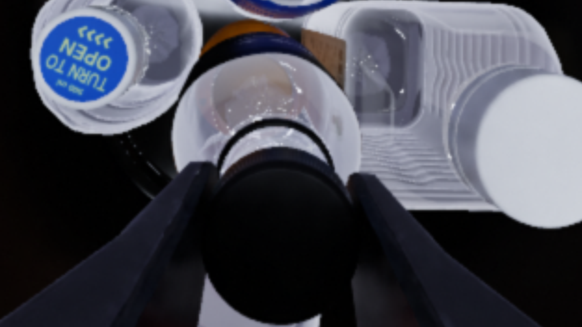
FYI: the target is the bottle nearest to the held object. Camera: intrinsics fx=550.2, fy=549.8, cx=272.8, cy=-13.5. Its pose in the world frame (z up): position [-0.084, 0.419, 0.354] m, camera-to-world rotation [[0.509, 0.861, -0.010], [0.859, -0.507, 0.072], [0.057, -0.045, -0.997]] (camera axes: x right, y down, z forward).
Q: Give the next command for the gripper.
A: Tilt the held object's tail end 4 degrees to the right, pivoting on its leading end. Then push it straight on.
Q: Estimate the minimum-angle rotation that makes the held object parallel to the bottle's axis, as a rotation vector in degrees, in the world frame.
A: [-3, 3, 0]
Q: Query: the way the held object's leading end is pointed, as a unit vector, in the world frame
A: [0.04, 0.05, -1.00]
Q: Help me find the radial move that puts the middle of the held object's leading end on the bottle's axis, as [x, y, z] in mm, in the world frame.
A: [0.3, 0.4, 0.0]
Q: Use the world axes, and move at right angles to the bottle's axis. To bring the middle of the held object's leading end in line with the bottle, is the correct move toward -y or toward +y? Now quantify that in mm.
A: +y, 0.4 mm
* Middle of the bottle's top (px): (277,195)
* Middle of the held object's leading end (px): (280,221)
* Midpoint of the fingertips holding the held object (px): (281,160)
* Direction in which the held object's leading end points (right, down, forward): [0.01, 0.06, 1.00]
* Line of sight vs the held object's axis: 20 degrees
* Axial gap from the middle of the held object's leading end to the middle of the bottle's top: 15.7 mm
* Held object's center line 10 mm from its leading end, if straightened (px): (284,241)
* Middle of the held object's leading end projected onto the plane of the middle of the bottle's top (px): (275,195)
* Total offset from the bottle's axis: 0.5 mm
